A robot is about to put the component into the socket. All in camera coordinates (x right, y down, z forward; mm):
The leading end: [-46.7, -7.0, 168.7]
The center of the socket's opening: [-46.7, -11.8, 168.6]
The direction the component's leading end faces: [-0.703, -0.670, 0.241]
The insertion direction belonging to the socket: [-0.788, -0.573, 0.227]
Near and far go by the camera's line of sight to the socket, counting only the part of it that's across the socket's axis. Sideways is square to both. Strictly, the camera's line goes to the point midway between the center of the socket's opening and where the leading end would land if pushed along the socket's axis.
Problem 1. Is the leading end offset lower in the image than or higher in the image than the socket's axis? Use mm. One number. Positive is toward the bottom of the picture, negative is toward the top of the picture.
3.8
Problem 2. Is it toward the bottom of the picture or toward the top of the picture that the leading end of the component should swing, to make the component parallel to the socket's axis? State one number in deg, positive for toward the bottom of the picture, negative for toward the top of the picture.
7
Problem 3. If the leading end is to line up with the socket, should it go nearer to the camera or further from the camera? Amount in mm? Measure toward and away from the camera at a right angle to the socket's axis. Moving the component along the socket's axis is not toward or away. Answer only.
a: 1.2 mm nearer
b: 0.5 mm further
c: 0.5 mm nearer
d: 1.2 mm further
a
